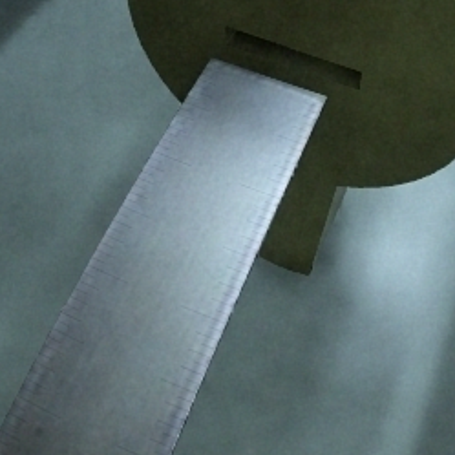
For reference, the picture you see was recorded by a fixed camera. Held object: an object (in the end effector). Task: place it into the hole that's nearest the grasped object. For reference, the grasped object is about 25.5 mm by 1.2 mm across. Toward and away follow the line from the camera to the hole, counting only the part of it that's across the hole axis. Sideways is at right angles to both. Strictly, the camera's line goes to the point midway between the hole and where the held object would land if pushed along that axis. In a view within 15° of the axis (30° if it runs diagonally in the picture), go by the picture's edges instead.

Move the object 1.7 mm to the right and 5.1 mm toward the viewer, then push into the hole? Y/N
No. Swing the object's rear end 3° to the left, pivoting on its leading end. Then make that move, and guide it straight in.
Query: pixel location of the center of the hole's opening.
[291, 57]
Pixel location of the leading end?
[268, 78]
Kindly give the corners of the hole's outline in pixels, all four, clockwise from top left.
[225, 25], [362, 72], [359, 90], [225, 44]
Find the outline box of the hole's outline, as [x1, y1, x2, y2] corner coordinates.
[225, 25, 362, 90]
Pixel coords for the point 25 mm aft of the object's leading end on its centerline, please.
[216, 174]
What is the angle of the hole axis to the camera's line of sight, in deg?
49
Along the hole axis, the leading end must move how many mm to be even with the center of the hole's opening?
3.4 mm
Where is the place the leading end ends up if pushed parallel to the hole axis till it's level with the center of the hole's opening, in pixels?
[275, 67]
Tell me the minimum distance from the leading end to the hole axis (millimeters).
5.4
